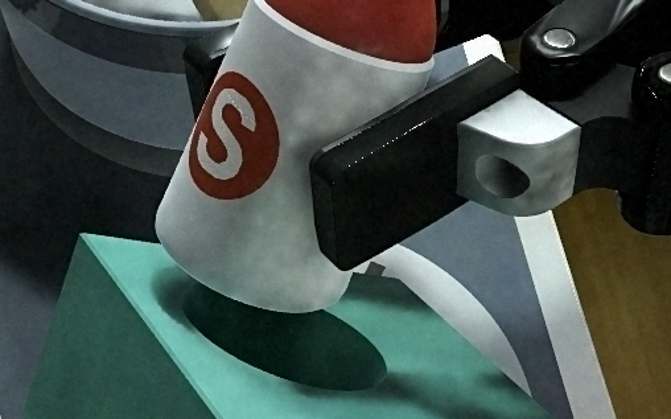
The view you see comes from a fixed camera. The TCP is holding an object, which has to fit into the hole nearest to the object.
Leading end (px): [247, 260]
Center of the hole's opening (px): [284, 332]
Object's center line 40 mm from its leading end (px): [332, 54]
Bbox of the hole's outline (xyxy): [181, 281, 386, 390]
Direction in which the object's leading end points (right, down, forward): [-0.33, 0.82, 0.48]
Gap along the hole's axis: 9.5 mm
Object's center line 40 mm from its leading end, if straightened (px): [327, 46]
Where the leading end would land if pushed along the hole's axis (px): [229, 306]
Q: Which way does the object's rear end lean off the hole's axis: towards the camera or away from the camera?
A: Towards
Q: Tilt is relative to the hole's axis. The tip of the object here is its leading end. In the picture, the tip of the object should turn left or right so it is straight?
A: right
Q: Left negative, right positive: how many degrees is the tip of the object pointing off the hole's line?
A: -2°
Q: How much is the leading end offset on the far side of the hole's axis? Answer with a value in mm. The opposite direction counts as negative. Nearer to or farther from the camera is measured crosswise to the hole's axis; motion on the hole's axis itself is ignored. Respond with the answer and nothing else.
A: 2.2
